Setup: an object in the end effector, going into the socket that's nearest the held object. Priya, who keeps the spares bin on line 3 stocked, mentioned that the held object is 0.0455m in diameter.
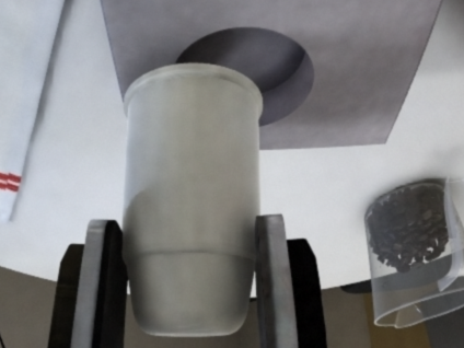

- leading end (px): [193, 105]
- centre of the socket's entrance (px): [242, 84]
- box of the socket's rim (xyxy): [170, 27, 313, 128]
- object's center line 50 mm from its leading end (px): [194, 256]
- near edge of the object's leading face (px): [188, 62]
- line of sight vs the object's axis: 57°

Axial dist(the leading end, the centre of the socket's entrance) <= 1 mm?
no
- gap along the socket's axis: 9.0 mm
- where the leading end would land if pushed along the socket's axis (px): [193, 85]
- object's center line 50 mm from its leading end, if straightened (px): [189, 248]

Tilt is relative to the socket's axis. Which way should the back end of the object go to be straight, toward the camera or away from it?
Toward the camera, by 8°.

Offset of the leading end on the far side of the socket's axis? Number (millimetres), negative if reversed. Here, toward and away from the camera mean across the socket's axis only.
0.2

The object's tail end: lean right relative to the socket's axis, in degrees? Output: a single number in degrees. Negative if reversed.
1

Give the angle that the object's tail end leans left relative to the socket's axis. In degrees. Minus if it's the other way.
-1
